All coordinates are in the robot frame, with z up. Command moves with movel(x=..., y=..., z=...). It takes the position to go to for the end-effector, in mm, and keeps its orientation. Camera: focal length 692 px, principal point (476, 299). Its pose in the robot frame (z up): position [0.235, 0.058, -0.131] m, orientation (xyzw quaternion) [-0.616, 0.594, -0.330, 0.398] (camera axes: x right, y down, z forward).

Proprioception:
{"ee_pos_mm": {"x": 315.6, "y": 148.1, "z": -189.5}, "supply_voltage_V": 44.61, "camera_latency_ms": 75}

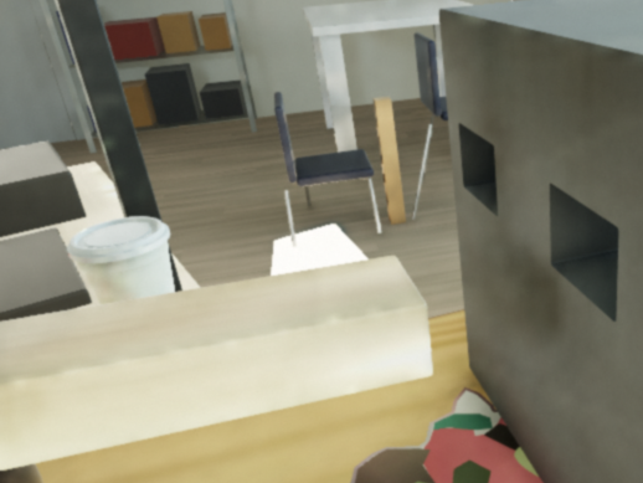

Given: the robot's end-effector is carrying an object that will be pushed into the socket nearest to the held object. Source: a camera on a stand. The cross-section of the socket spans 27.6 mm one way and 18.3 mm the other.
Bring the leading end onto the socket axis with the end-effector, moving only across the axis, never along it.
movel(x=313.9, y=147.4, z=-183.0)

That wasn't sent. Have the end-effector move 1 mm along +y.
movel(x=315.6, y=149.1, z=-189.5)
